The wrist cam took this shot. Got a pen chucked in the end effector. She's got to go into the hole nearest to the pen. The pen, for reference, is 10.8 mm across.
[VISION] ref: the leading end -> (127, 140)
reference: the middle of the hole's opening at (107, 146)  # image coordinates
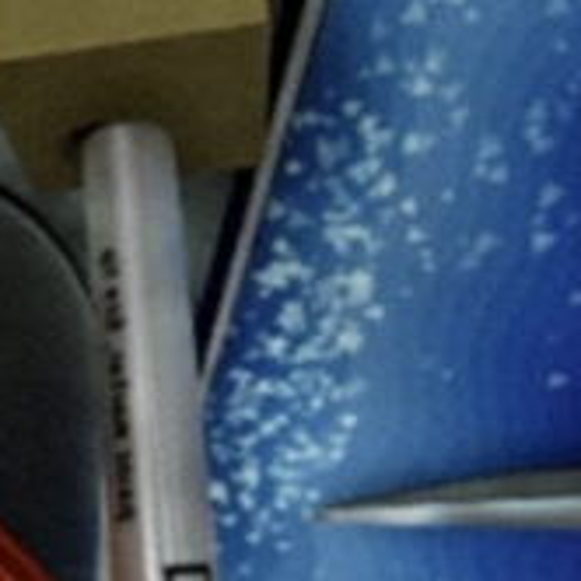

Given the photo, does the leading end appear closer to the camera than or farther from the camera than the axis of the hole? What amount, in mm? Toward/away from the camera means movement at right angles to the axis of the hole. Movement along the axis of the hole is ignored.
closer, 5.5 mm
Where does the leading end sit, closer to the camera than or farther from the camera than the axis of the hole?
closer
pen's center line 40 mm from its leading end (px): (156, 479)
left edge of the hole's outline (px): (59, 150)
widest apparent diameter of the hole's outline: 96 px
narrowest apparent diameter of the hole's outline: 48 px
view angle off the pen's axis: 60°
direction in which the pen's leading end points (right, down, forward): [-0.08, -0.92, 0.39]
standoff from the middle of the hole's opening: 2.5 mm
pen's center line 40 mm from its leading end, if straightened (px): (156, 479)
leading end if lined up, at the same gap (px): (109, 163)
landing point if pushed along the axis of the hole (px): (125, 122)
